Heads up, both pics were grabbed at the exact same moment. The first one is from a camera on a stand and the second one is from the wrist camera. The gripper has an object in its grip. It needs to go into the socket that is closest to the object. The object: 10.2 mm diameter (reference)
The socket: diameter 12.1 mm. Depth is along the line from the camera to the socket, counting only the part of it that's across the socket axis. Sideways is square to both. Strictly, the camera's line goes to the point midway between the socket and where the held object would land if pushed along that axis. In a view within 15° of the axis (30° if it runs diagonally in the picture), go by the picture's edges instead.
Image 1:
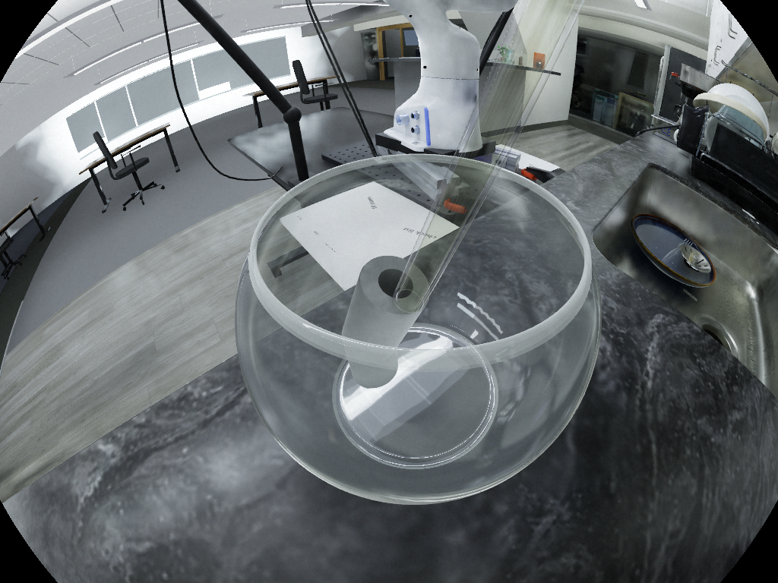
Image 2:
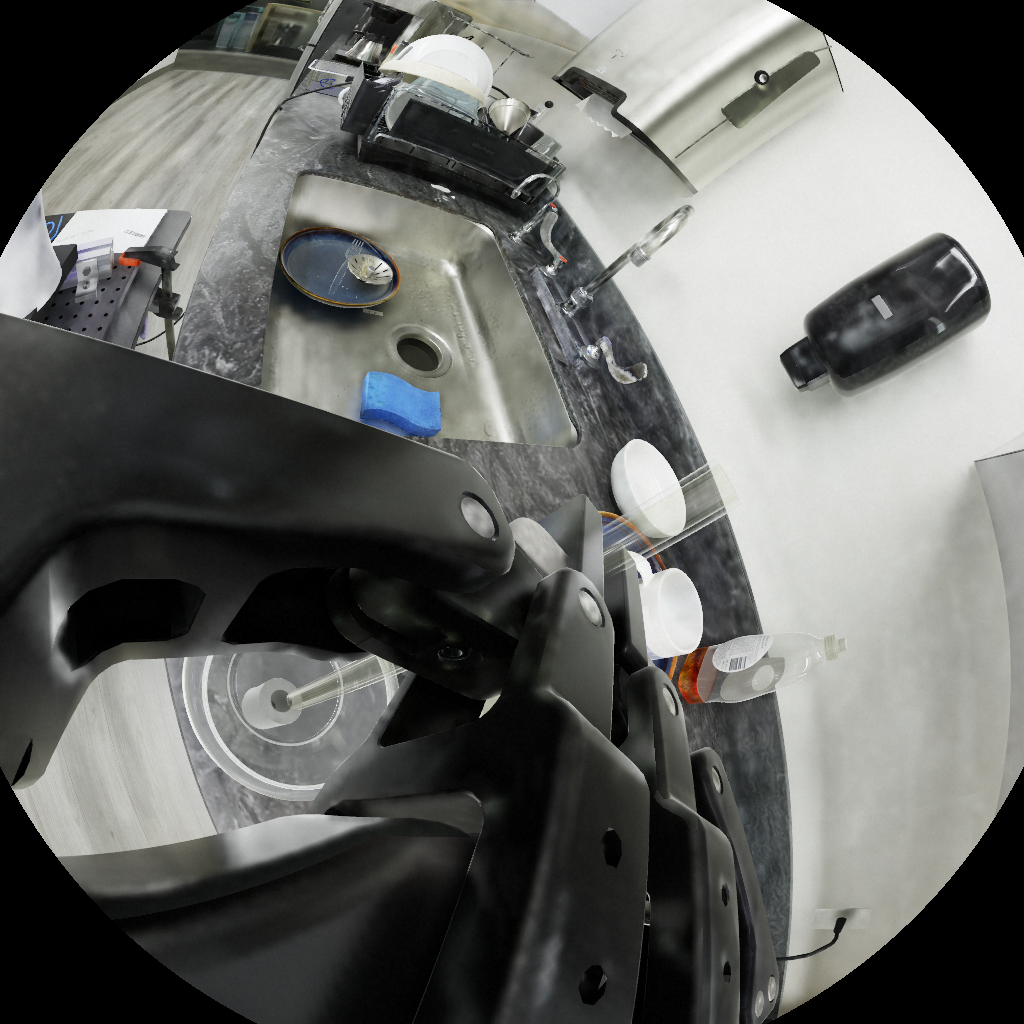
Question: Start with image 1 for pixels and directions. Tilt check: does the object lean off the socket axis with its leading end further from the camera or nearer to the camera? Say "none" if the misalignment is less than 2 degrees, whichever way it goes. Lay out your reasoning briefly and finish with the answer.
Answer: Leading end at [408, 299]
50 mm back along its center line: [477, 162]
If it were straight, that would be at [483, 167]
The difference has a component of 2.0 px further from the camera
At about 1.72 px/mm, that's 2.0 / 1.72 = 1.2 mm
Its rear end leans asin(1.2 / 50) = 1° that way, so its leading end points nearer to the camera
Final answer: none

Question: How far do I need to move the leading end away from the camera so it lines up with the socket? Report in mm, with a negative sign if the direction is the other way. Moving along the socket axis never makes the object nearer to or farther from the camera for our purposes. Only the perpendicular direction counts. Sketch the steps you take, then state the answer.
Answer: Image 1: leading end at [408, 299], socket at [395, 283]
Image 2: leading end at [295, 700], socket at [281, 701]
Let g be the gap along the axis, d the offset away from image 1's camera, and s the offset to the right in image 1
s ≈ 6.1 mm
In image 1 it looks -3.1 mm out along the axis: 0.66 g + 0.75 d - 0.04 s = -3.1
In image 2 it looks 2.5 mm across the axis (down is positive): -0.94 d - 0.33 s = 2.5
Solving: g = 1.1 mm, d = -4.8 mm
Final answer: 4.8

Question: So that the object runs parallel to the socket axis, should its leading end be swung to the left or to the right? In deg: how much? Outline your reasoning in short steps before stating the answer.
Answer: Leading end at [408, 299]
50 mm back along its center line: [477, 162]
If it were straight, that would be at [483, 167]
The difference has a component of 7.8 px to the left
At about 4.78 px/mm, that's 7.8 / 4.78 = 1.6 mm
Its rear end leans asin(1.6 / 50) = 2° that way, so its leading end points to the right
Final answer: 2 degrees left
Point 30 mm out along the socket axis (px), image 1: [428, 215]
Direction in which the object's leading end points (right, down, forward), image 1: [-0.25, 0.60, 0.76]
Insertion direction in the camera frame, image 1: [-0.27, 0.57, 0.78]
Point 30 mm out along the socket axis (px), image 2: [302, 692]
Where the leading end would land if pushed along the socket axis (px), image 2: [294, 700]
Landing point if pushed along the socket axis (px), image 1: [407, 301]

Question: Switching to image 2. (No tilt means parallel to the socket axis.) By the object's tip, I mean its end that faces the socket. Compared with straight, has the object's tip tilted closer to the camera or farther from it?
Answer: Farther from the camera.
